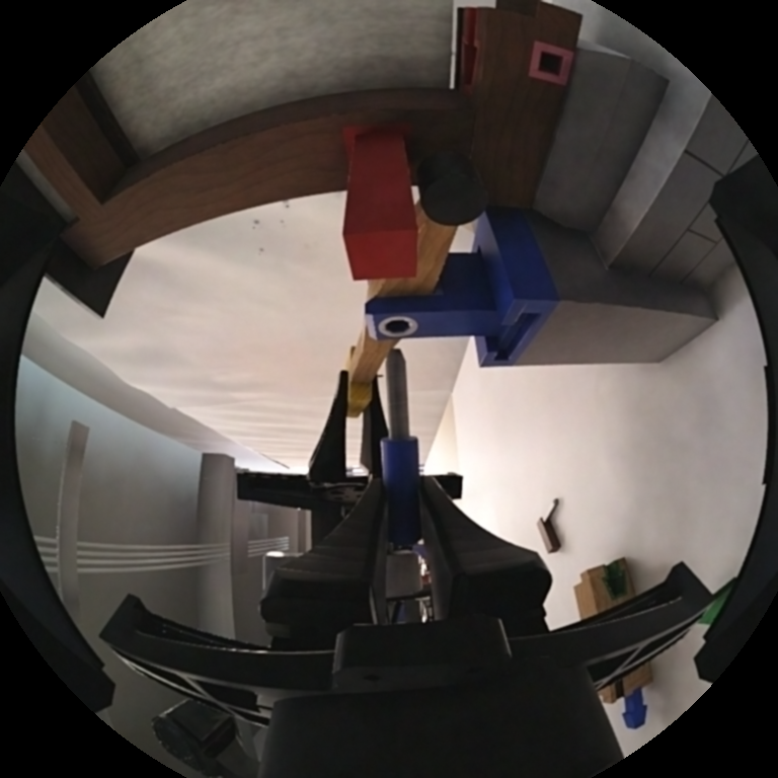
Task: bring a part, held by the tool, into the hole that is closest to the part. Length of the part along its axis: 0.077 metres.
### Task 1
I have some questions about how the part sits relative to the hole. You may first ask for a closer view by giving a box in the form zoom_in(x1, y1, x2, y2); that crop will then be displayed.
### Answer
zoom_in(340, 300, 490, 450)
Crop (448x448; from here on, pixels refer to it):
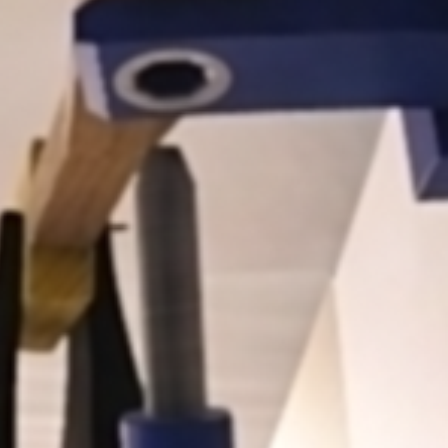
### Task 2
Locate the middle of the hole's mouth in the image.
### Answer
[172, 81]
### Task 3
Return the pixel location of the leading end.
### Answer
[162, 146]
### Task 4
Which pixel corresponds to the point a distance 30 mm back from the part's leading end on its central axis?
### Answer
[175, 381]
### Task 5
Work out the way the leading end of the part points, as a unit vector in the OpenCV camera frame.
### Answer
[-0.05, -1.00, 0.00]
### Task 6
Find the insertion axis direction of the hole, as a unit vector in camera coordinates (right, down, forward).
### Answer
[-0.04, -0.94, 0.33]
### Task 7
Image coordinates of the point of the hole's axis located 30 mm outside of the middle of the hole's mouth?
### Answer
[186, 305]
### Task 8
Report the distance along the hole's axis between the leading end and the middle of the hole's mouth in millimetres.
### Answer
8.0 mm
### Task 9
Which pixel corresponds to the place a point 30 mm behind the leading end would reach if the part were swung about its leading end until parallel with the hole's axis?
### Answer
[175, 378]
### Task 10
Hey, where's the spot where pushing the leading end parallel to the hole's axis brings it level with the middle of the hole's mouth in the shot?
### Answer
[159, 91]
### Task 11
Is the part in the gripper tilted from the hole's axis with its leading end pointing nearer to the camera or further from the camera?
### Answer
nearer
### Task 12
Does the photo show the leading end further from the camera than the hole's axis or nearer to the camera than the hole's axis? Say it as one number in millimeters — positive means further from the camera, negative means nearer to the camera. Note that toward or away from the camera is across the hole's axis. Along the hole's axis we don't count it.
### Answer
2.5
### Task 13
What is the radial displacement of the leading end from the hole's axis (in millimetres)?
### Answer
3.1 mm
